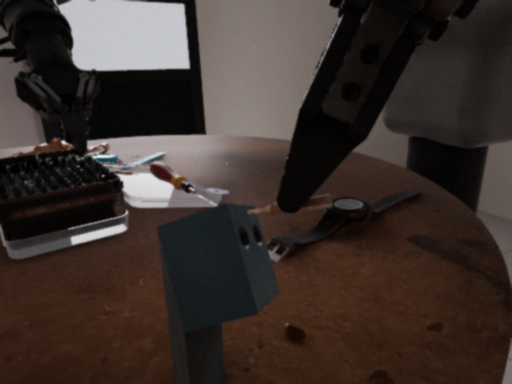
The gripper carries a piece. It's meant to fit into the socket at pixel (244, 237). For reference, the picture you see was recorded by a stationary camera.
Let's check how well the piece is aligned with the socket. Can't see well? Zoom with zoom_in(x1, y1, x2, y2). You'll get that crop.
zoom_in(180, 140, 340, 300)
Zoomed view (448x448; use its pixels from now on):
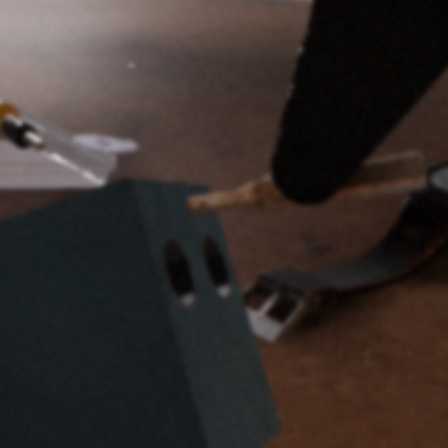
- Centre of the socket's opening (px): (179, 272)
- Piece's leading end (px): (189, 206)
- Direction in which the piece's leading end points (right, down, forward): [-0.96, 0.17, 0.20]
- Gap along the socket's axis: 4.6 mm
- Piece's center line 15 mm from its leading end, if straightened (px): (303, 168)
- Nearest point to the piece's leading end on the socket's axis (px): (212, 261)
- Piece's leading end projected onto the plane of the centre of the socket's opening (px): (156, 217)
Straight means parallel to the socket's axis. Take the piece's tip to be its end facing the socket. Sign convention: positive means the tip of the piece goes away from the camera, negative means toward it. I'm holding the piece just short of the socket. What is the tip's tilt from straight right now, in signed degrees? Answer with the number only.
-4
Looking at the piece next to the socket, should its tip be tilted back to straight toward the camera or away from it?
Its tip should be tilted back away from the camera.
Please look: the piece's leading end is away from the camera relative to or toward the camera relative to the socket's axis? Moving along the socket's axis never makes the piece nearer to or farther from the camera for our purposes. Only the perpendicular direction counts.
Toward
